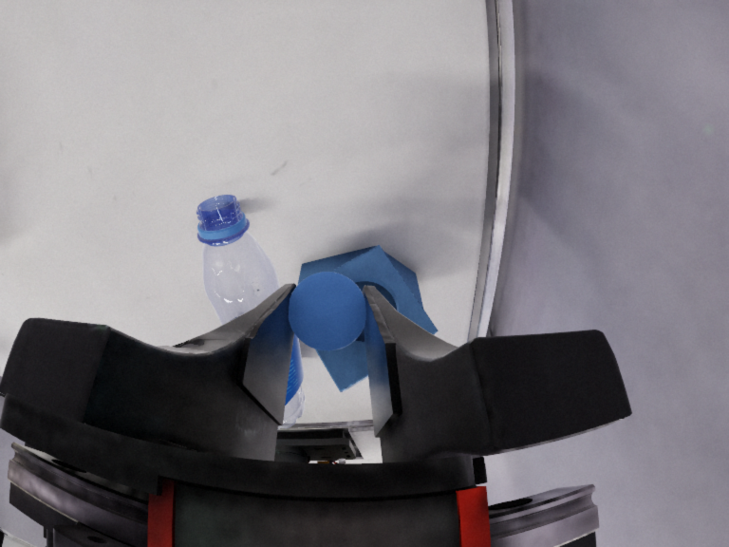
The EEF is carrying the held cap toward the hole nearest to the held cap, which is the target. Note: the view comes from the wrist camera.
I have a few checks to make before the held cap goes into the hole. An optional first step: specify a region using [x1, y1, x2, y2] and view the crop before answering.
[230, 210, 440, 420]
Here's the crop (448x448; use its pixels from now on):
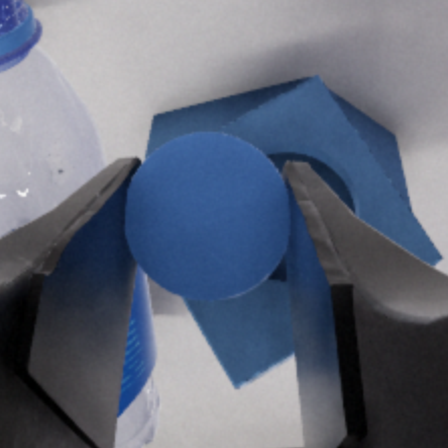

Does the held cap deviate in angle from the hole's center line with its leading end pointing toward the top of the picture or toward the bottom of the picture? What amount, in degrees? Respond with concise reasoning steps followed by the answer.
Leading end at (211, 219)
10 mm back along its center line: (206, 215)
If it were straight, that would be at (207, 206)
The difference has a component of 9.4 px toward the bottom of the picture
At about 5.13 px/mm, that's 9.4 / 5.13 = 1.8 mm
Its rear end leans asin(1.8 / 10) = 10° that way, so its leading end points toward the top of the picture
=> Up, 10 degrees

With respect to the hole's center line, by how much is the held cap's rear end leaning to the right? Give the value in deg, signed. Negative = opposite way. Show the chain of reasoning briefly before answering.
Leading end at (211, 219)
10 mm back along its center line: (206, 215)
If it were straight, that would be at (207, 206)
The difference has a component of 0.2 px to the left
At about 5.27 px/mm, that's 0.2 / 5.27 = 0.0 mm
Its rear end leans asin(0.0 / 10) = 0° that way
=> 0

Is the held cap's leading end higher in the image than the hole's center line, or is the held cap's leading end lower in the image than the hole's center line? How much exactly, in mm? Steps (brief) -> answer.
Leading end at (211, 219), hole at (287, 209)
Gap along the axis ≈ 33.0 mm
Pushed straight in, it lands at (223, 253)
Its miss has a component of 44.1 px toward the bottom of the picture
Scale that way ≈ 3.89 px/mm
Offset = 44.1 / 3.89 = 11.3 mm
=> Lower, 11.3 mm
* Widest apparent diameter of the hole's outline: 143 px
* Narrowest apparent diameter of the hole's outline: 138 px
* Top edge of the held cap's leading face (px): (213, 140)
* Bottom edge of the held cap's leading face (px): (211, 300)
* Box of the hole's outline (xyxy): [215, 142, 359, 281]
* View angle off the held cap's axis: 7 degrees
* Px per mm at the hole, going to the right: 4.0
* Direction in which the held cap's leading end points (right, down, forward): [-0.01, 0.19, 0.98]
